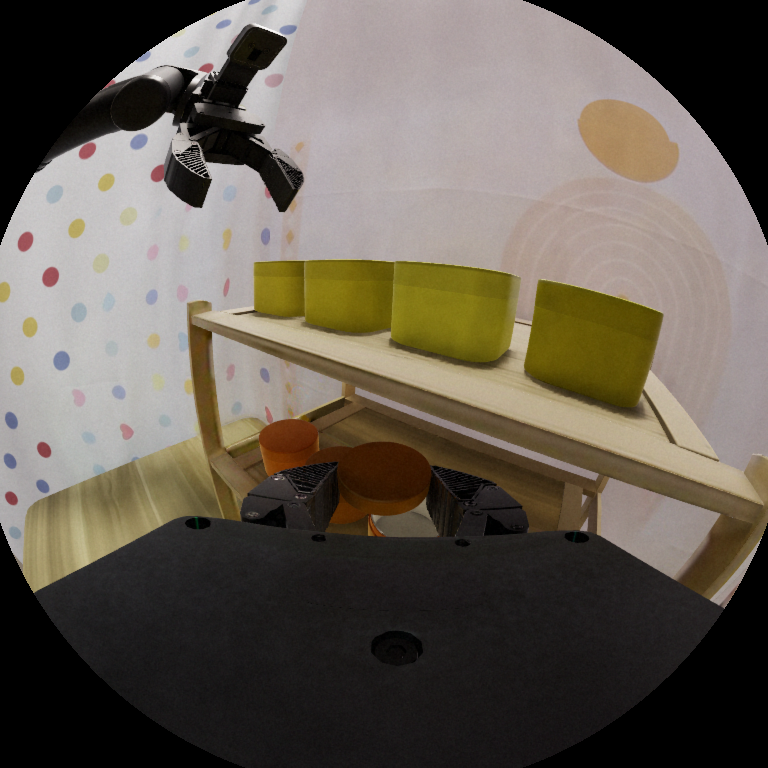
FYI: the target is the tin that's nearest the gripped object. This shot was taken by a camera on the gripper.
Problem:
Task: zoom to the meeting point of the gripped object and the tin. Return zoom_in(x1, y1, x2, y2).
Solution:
zoom_in(290, 370, 540, 620)
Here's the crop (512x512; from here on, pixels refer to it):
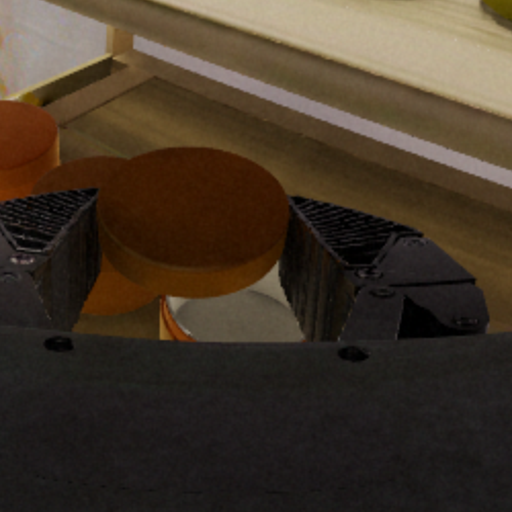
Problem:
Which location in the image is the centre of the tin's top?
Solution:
(245, 291)
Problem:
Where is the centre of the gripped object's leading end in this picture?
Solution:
(191, 229)
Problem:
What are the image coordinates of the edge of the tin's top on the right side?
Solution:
(326, 298)
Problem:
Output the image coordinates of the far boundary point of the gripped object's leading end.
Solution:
(202, 174)
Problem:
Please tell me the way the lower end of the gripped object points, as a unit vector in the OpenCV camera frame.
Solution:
[-0.04, 0.92, 0.39]
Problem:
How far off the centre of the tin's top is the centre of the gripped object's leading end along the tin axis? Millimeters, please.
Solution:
25.6 mm
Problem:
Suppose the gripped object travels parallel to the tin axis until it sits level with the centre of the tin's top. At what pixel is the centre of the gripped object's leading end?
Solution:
(187, 288)
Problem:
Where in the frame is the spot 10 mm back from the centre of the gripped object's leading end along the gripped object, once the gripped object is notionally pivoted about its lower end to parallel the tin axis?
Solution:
(193, 202)
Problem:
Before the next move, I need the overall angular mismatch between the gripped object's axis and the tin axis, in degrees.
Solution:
1°
